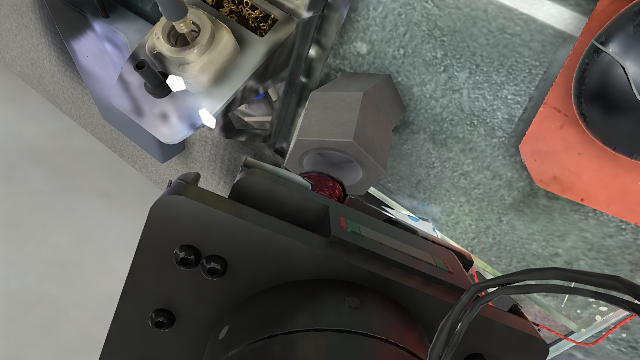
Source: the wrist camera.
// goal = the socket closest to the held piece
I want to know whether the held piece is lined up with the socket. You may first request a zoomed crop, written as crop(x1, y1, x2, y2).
crop(250, 100, 400, 250)
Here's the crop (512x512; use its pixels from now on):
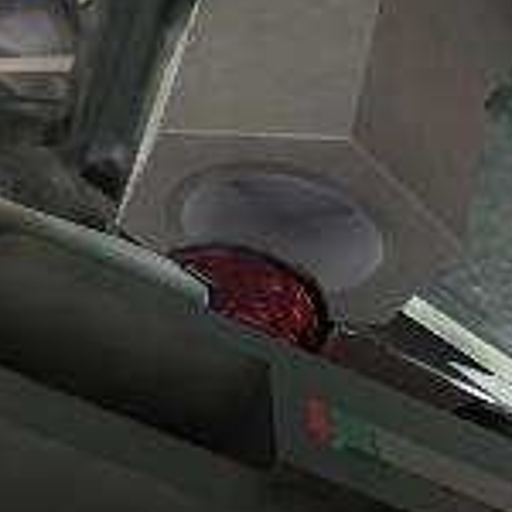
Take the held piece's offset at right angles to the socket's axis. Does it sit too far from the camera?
Yes.
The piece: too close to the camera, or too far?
Too far
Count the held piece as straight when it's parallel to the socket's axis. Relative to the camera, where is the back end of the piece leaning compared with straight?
Toward the camera
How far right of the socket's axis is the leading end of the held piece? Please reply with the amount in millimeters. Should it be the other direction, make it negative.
-4.6
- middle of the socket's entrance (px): x=281, y=236
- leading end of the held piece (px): x=231, y=310
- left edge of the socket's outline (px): x=182, y=211
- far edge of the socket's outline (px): x=267, y=287
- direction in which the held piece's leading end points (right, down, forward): [0.16, -0.69, 0.71]
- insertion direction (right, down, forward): [0.22, -0.82, 0.52]
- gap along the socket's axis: 13.4 mm
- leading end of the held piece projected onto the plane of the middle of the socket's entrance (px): x=250, y=239
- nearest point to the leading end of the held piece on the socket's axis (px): x=263, y=308
